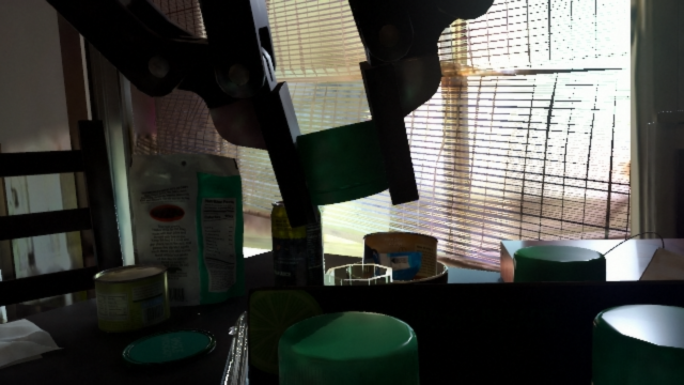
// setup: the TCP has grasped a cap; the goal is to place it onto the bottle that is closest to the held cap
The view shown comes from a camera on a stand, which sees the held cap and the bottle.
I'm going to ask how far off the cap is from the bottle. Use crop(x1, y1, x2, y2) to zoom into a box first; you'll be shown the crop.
crop(240, 70, 480, 310)
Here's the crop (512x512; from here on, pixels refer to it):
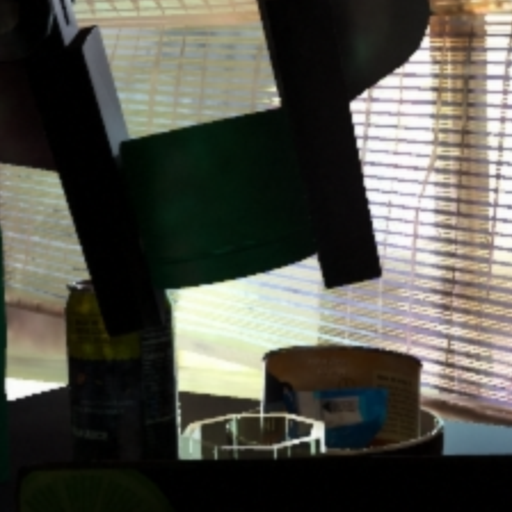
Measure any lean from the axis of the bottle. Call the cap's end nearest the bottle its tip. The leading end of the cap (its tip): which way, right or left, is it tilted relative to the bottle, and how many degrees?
Right, 10°
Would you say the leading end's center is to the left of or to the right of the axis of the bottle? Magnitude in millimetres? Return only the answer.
1.9 mm left
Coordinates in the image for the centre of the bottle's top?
(253, 430)
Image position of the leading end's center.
(232, 267)
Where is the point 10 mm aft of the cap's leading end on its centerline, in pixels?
(216, 195)
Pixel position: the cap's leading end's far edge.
(231, 256)
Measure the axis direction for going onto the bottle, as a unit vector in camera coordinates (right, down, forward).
[0.04, 1.00, 0.08]
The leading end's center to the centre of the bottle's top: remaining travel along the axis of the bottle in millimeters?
22.4 mm
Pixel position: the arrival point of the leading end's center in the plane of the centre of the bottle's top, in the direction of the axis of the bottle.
(239, 428)
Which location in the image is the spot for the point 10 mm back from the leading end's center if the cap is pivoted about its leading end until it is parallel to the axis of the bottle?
(229, 193)
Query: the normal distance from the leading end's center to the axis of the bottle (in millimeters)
2.2
